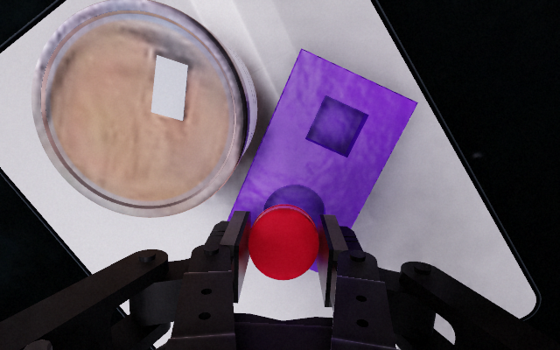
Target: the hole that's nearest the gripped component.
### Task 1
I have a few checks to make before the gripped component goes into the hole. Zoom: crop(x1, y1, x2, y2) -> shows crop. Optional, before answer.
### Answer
crop(230, 180, 360, 310)
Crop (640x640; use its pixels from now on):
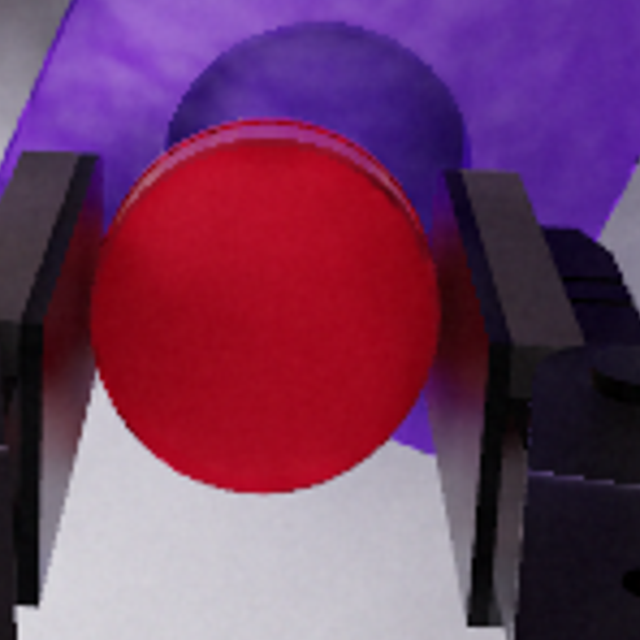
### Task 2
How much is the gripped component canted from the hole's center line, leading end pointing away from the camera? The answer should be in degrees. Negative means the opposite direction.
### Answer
+14
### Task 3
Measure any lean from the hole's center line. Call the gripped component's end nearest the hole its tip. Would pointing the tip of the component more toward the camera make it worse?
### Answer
No
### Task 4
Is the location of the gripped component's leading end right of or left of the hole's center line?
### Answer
left
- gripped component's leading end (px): [264, 286]
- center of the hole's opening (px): [316, 174]
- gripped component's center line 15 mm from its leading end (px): [263, 321]
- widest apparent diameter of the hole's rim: 312 px
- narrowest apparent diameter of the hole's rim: 296 px
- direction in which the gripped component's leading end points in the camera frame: [0.02, -0.01, 1.00]
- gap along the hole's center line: 26.5 mm
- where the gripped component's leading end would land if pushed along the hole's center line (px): [269, 179]
